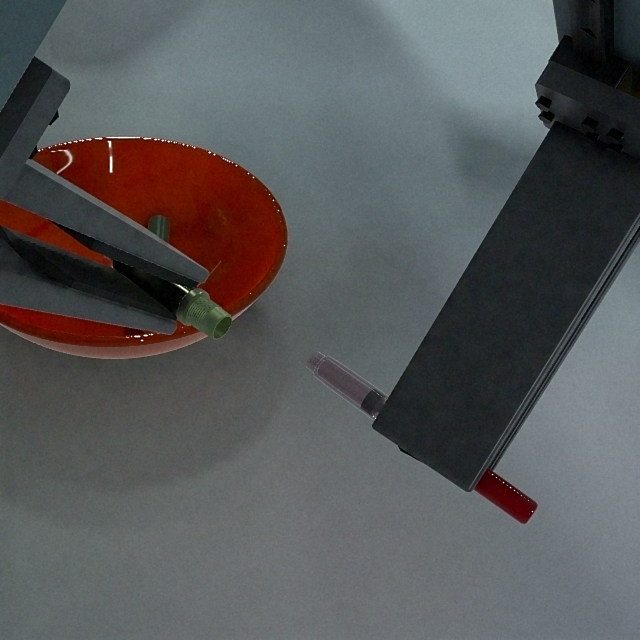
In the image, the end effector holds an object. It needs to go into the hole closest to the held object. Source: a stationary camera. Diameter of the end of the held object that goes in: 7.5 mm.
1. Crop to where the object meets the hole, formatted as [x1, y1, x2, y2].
[150, 230, 420, 500]
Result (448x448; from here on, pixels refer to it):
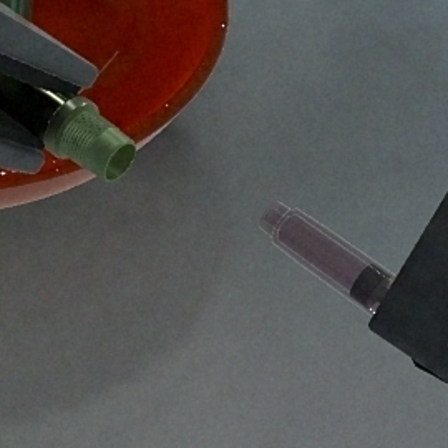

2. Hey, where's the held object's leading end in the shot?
(269, 214)

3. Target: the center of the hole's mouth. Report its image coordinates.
(120, 162)

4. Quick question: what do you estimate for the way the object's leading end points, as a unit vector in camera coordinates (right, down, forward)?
[-0.77, -0.52, 0.37]

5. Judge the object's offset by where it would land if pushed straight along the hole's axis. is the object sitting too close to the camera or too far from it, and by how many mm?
too far from the camera, 6 mm

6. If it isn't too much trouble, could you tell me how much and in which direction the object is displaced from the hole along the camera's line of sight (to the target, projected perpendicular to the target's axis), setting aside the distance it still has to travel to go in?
6 mm away from the camera

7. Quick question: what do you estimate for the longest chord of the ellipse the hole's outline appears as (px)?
42 px

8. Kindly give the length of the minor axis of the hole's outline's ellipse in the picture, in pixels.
20 px

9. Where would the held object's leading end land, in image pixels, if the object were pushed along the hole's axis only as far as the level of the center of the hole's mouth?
(158, 137)

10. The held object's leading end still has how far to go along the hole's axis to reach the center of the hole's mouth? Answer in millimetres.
25 mm

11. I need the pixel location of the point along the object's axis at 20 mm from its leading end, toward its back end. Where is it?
(363, 281)

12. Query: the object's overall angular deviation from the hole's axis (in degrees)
1°

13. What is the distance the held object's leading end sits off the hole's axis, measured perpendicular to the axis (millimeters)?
9 mm
